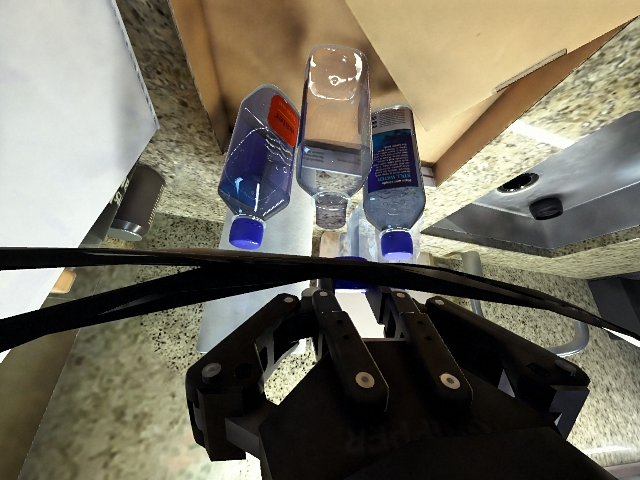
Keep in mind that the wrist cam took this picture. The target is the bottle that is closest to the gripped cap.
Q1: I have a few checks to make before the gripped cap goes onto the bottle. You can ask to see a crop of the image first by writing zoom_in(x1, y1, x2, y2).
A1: zoom_in(290, 180, 430, 320)
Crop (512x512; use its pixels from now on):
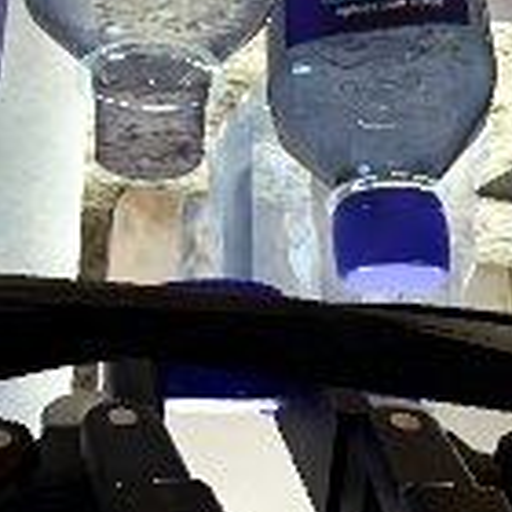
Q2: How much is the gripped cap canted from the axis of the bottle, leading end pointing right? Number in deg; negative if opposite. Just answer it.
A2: -1
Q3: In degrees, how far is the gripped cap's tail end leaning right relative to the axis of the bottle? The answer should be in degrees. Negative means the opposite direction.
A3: 1
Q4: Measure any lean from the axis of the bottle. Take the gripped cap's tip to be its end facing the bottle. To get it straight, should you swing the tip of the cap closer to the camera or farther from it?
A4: farther
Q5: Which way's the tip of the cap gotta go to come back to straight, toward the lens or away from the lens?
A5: Away
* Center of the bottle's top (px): (148, 158)
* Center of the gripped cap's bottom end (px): (210, 294)
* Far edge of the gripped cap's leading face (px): (207, 308)
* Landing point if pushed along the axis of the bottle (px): (210, 162)
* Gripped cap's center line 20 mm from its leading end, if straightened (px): (210, 395)
